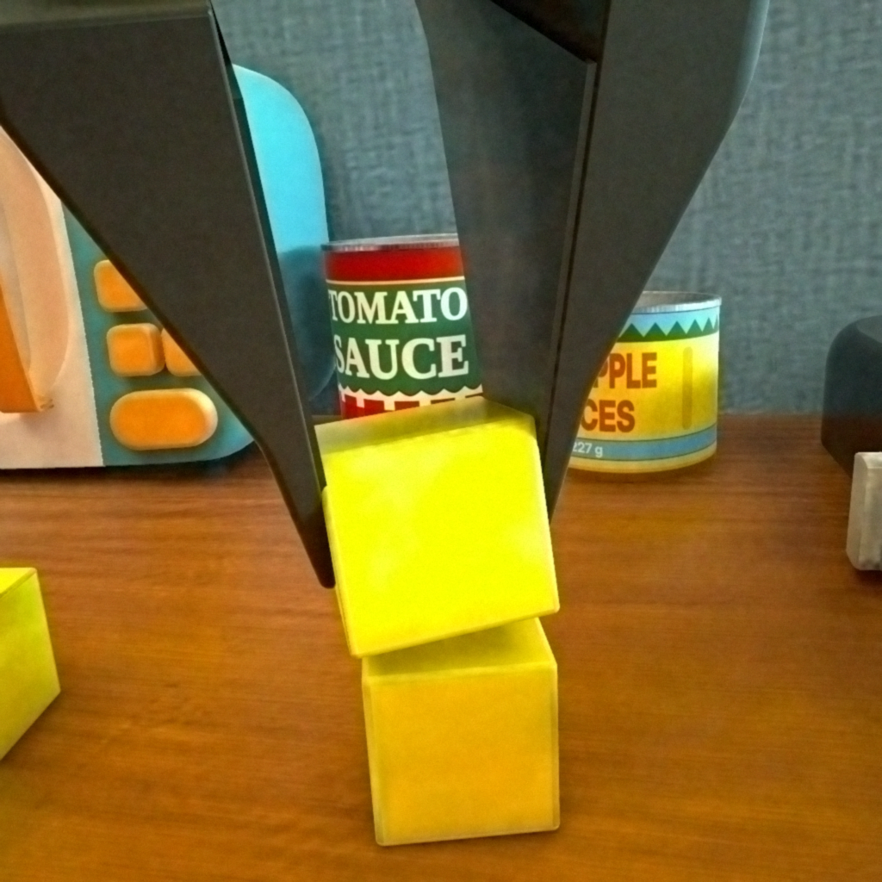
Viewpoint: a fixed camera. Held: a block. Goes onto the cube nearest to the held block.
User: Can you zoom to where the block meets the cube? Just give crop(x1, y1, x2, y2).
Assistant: crop(200, 340, 710, 850)
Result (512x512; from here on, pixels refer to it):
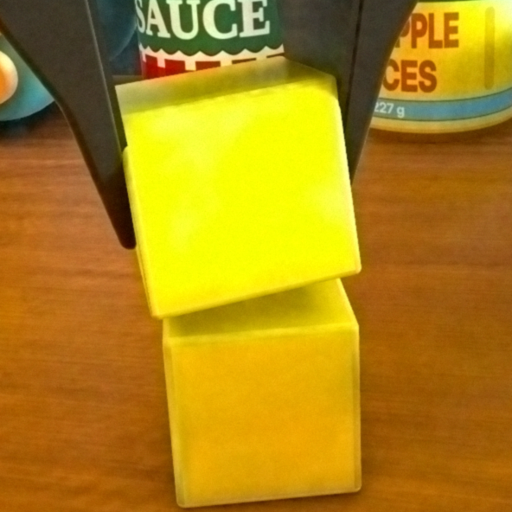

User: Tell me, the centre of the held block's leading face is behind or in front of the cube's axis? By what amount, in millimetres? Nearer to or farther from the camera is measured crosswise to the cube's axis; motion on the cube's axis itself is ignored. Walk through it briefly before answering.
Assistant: Lower end at (240, 264), cube at (252, 285)
Gap along the axis ≈ 5.4 mm
Pushed straight on, it lands at (242, 295)
Its miss has a component of 10.0 px toward the viewer
Scale that way ≈ 3.04 px/mm
Offset = 10.0 / 3.04 = 3.3 mm
Answer: In front, 3.3 mm

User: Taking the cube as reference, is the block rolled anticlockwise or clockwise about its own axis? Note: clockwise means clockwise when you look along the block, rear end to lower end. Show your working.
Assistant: Across its lower end, its midline runs from (142, 286) to (333, 243)
Matched to the cube, that would run from (142, 281) to (337, 247)
So it's rolled about 8° anticlockwise
Answer: Anticlockwise

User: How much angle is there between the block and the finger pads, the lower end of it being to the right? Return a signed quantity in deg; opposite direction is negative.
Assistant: 0

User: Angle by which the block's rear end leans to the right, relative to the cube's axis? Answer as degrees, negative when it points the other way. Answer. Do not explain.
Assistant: -6

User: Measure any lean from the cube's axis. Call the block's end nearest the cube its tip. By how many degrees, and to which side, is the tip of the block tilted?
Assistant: 6° to the right

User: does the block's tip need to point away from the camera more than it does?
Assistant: yes

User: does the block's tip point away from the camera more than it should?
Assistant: no

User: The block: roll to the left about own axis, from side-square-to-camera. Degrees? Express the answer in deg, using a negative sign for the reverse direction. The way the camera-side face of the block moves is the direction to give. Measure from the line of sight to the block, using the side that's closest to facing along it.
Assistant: -8

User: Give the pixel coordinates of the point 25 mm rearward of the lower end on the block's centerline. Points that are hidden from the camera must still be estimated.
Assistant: (215, 108)

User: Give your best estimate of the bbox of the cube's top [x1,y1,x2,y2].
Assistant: [161, 238, 361, 343]

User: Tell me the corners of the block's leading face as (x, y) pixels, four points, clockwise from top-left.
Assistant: (134, 255), (308, 218), (364, 274), (152, 323)

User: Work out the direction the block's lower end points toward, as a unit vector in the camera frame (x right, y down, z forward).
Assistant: [0.15, 0.97, 0.18]

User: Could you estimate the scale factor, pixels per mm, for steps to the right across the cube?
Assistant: 6.2

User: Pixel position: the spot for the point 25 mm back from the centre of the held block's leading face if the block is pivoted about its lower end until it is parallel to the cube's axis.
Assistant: (231, 110)
